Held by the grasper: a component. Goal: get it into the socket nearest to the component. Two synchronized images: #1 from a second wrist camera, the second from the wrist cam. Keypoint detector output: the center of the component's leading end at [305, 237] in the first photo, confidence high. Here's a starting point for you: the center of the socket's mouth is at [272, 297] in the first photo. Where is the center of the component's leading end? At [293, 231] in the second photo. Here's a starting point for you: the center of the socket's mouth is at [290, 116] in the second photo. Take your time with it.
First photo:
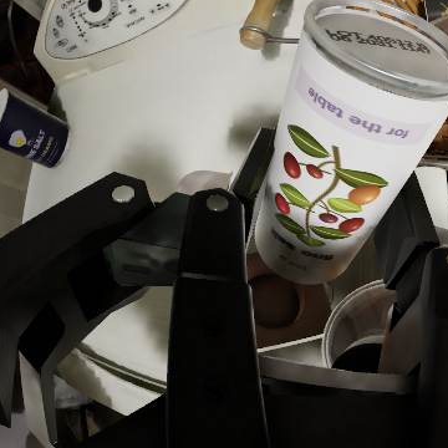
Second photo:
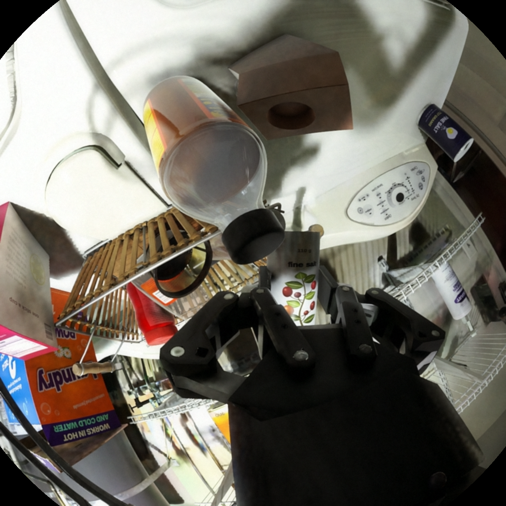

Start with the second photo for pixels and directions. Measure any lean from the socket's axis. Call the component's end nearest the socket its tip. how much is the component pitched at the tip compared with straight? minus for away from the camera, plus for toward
+7°

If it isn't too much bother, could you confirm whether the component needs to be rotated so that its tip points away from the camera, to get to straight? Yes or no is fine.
Yes

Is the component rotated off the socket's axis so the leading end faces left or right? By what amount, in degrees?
1° right

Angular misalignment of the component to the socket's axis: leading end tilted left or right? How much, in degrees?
1° right

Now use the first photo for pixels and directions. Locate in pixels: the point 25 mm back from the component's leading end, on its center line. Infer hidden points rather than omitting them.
[321, 201]

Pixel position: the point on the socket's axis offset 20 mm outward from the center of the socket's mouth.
[276, 289]

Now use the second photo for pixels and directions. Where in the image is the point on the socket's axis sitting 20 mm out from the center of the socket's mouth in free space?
[292, 134]

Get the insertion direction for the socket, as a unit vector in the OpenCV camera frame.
[0.02, -1.00, 0.02]

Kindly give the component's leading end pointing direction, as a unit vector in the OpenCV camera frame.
[0.01, -0.99, -0.10]

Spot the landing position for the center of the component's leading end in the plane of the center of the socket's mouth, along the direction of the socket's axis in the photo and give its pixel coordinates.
[290, 117]

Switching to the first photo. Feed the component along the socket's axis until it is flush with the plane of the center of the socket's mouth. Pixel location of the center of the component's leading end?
[273, 296]

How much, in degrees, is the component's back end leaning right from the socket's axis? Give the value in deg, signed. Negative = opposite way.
0

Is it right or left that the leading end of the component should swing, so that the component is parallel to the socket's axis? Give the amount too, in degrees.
0°
